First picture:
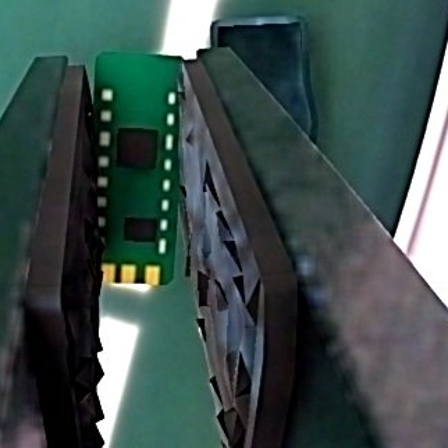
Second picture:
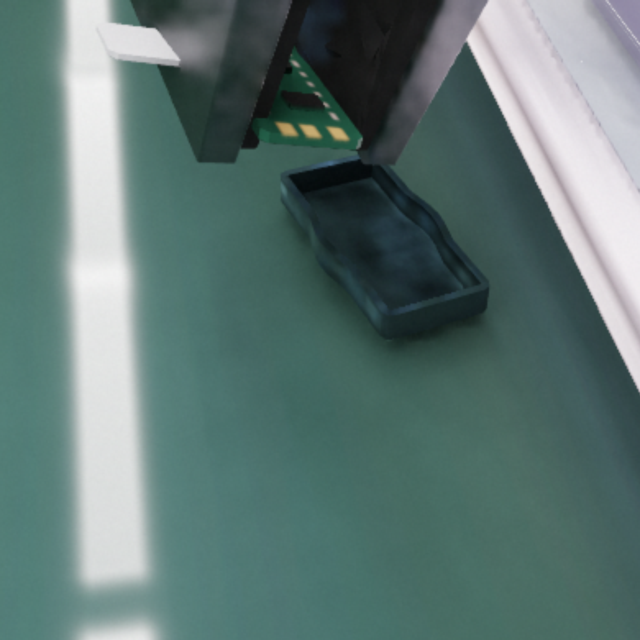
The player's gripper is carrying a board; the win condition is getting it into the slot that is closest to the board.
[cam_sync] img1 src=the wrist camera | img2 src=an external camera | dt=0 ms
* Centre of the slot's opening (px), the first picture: (263, 124)
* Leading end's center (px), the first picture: (135, 170)
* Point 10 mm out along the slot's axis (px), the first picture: (261, 135)
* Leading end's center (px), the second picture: (270, 85)
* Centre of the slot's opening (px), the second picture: (380, 227)
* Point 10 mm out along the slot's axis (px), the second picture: (383, 161)
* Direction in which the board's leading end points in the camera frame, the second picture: [-0.27, 0.75, 0.60]
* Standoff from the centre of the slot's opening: 23.9 mm
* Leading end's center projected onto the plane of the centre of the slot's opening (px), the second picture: (279, 262)
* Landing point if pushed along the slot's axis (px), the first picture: (169, 137)
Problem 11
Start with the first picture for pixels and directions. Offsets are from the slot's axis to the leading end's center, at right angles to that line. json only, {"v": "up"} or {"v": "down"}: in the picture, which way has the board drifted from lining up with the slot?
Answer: {"v": "down"}
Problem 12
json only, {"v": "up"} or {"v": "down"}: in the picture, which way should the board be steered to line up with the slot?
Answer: {"v": "up"}
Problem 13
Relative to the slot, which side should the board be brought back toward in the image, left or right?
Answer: Right
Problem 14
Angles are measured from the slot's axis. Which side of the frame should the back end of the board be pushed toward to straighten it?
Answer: Left
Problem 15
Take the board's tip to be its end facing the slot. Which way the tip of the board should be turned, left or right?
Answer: It should be turned to the right.
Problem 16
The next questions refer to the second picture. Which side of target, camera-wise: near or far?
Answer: Near.
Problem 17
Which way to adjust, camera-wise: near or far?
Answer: Far.
